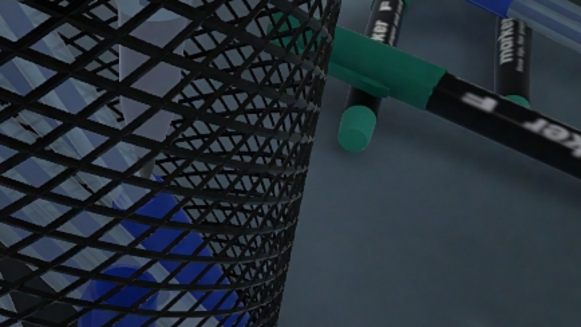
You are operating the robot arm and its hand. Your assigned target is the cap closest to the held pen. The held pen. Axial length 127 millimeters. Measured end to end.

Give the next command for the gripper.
Swing the held pen's back end 6° farther from the camera, pivoting on its lower end. Move the held pen 2.2 mm left and 2.3 mm closer to the camera. Then guide it straight in.
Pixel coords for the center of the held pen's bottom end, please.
(144, 187)
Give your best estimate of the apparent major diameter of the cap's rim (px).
56
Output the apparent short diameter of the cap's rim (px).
40
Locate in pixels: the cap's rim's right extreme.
(152, 287)
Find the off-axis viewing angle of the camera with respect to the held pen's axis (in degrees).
47
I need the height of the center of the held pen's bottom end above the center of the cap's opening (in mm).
15.0
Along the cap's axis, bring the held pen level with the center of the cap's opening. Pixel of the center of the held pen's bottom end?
(140, 275)
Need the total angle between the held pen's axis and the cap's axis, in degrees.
6
